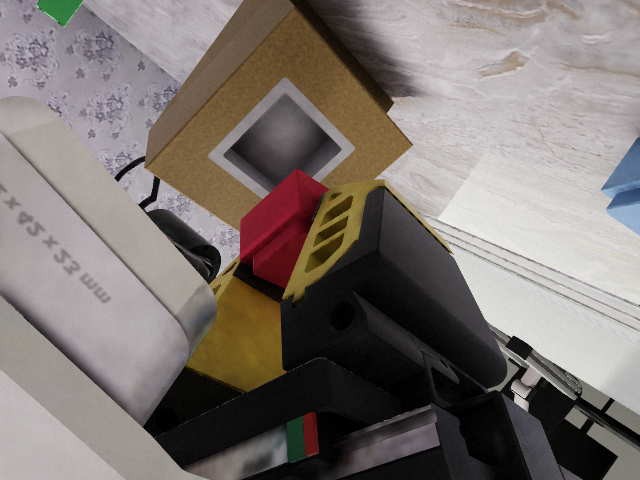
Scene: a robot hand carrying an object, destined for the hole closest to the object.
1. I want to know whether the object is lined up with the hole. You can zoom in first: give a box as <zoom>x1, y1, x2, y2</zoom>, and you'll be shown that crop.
<zoom>140, 30, 450, 340</zoom>
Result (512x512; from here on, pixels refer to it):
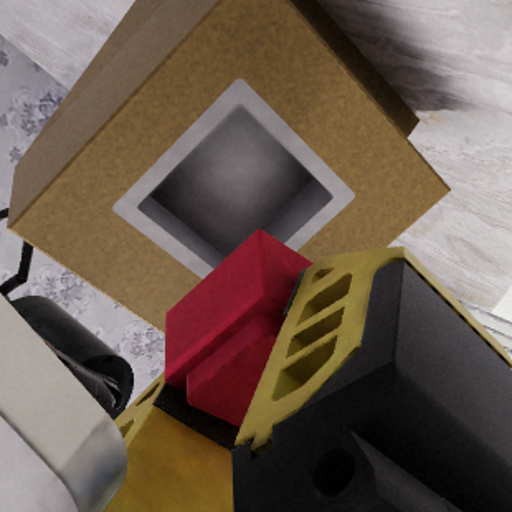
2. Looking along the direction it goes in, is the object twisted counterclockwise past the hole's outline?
Yes.
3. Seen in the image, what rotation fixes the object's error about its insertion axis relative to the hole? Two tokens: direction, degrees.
clockwise 6.6
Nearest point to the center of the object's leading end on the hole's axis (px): [265, 274]
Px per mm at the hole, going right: 4.0
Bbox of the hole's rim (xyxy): [135, 102, 334, 287]
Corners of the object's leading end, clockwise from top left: [163, 314], [259, 227], [365, 297], [270, 370]
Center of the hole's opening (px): [238, 202]
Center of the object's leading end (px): [265, 305]
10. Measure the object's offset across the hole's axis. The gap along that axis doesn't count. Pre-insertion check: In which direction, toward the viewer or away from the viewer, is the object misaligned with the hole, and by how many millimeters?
Away from the viewer, 7.8 mm
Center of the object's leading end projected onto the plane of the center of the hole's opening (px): [238, 231]
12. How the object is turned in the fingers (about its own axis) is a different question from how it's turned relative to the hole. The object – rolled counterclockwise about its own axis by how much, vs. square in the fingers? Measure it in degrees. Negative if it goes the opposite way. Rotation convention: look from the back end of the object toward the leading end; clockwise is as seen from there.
6.4
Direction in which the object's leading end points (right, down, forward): [-0.10, -0.75, 0.66]
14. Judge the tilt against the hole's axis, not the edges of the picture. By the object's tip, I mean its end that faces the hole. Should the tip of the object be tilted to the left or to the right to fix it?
The tip should be tilted to the left.
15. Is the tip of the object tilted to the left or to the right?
The tip is tilted to the right.
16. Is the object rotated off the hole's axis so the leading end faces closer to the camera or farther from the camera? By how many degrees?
8.6 degrees closer
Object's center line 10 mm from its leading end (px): [268, 339]
